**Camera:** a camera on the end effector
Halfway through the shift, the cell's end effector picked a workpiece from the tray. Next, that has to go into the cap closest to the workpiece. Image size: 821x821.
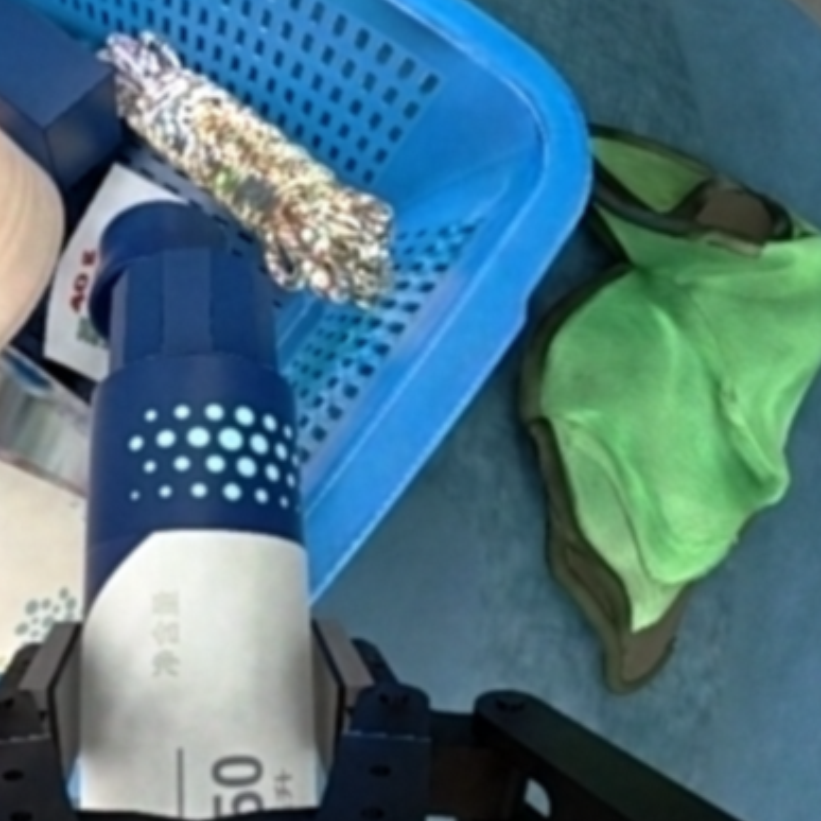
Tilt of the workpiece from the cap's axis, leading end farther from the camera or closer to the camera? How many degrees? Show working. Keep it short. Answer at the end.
Leading end at [193, 296]
50 mm back along its center line: [194, 478]
If it were straight, that would be at [187, 455]
The difference has a component of 27.4 px farther from the camera
At about 2.49 px/mm, that's 27.4 / 2.49 = 11.0 mm
Its back end leans asin(11.0 / 50) = 13° that way, so its leading end points closer to the camera
So: Closer, 13 deg
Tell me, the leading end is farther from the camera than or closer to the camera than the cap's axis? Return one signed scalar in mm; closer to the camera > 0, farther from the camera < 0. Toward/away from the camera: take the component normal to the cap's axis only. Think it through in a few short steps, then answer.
Leading end at [193, 296], cap at [159, 313]
Gap along the axis ≈ 31.0 mm
Pushed straight in, it lands at [196, 224]
Its miss has a component of 90.1 px closer to the camera
Scale that way ≈ 2.43 px/mm
Offset = 90.1 / 2.43 = 37.1 mm
So: 37.1
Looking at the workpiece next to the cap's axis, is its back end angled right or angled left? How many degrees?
Right, 2 deg
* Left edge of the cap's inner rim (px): [93, 309]
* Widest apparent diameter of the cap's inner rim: 130 px
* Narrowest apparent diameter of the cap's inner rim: 94 px
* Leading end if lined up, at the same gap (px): [153, 385]
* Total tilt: 13 deg
